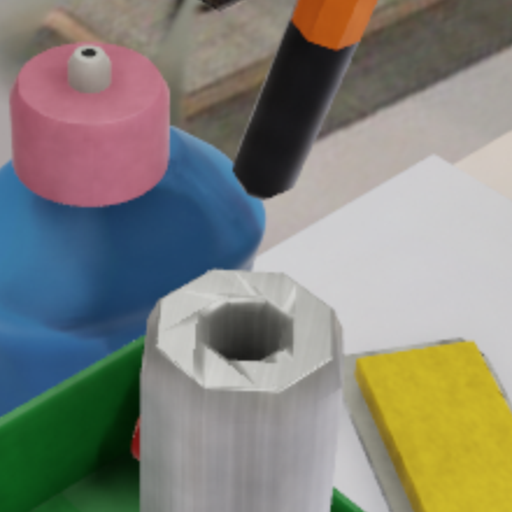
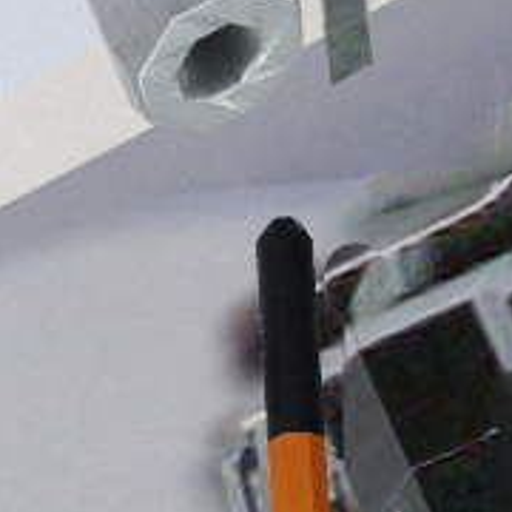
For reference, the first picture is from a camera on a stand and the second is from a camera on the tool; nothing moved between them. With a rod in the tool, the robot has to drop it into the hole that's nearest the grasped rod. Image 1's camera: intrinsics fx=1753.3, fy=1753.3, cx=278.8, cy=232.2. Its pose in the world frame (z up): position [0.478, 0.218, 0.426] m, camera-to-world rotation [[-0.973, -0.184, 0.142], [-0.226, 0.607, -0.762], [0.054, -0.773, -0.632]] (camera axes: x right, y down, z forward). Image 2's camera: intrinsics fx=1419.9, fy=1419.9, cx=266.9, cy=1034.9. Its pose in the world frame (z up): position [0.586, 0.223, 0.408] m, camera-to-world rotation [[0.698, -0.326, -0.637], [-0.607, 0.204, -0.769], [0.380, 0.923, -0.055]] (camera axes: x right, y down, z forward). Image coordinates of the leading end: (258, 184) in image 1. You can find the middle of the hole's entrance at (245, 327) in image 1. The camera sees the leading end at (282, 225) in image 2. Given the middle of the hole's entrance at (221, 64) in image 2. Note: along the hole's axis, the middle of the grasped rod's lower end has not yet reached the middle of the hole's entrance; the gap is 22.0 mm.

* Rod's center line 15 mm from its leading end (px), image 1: (294, 100)
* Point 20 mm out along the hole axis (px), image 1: (252, 195)
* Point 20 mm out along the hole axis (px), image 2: (283, 208)
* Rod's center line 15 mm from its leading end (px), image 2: (290, 344)
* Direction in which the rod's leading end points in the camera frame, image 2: [-0.06, -1.00, 0.04]
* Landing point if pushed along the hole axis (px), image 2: (215, 67)
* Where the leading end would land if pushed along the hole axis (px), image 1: (250, 331)
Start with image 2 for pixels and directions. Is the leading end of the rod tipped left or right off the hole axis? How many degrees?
19 degrees right
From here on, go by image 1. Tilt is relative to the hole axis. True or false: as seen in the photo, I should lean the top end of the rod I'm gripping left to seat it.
True
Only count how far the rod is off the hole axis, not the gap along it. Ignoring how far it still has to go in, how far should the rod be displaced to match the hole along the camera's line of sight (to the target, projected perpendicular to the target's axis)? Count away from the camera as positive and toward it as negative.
+0.7 mm
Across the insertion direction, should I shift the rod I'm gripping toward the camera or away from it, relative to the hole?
I should shift it away from the camera.
